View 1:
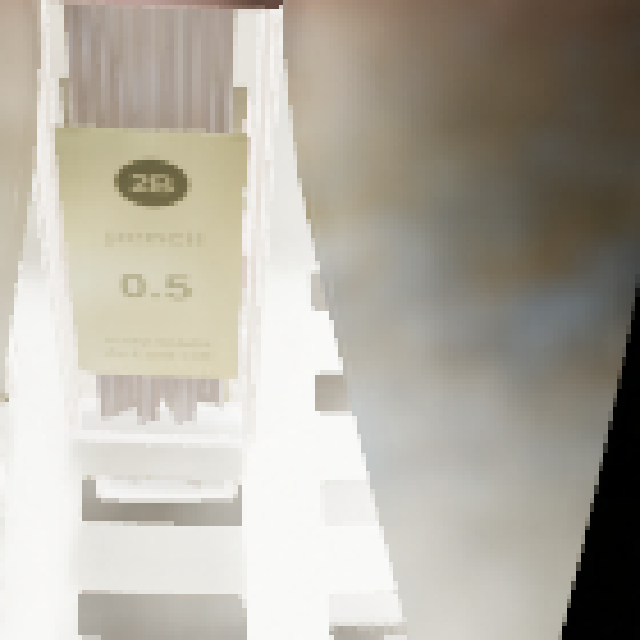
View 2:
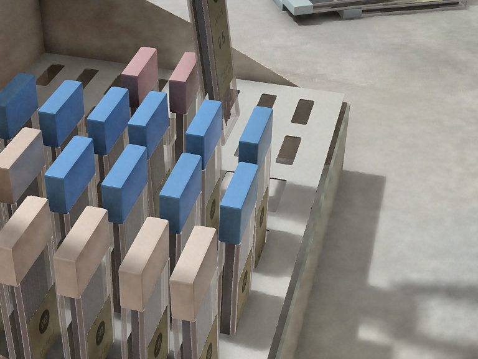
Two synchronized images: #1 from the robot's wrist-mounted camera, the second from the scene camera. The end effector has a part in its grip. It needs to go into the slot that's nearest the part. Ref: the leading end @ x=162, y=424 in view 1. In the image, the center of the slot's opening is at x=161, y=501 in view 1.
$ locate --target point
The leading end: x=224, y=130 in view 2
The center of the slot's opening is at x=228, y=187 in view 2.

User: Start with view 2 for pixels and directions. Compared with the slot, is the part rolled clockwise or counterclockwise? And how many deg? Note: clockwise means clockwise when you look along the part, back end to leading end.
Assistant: Clockwise, 1 degree
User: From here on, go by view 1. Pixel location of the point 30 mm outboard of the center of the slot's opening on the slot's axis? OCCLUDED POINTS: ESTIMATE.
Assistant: x=159, y=405
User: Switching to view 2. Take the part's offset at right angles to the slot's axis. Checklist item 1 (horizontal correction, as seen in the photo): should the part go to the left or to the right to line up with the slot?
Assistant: Right
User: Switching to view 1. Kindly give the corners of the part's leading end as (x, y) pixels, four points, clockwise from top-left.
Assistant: x=71, y=397, x=254, y=404, x=255, y=450, x=67, y=443
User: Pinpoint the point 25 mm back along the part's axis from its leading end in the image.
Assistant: x=157, y=290
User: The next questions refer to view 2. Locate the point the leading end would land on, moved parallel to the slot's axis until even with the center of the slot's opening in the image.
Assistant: x=223, y=186
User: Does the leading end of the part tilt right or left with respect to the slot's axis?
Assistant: Right
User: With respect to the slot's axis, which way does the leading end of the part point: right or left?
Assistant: Right
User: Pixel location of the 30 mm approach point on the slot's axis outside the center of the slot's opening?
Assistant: x=230, y=103
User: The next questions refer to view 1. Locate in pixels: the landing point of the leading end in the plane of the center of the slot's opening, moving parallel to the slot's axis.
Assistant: x=163, y=487
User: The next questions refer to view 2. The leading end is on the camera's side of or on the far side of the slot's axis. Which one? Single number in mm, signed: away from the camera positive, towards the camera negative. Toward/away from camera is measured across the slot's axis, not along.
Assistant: 0.6
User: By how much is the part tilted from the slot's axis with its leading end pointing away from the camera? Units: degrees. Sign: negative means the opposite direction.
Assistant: -1
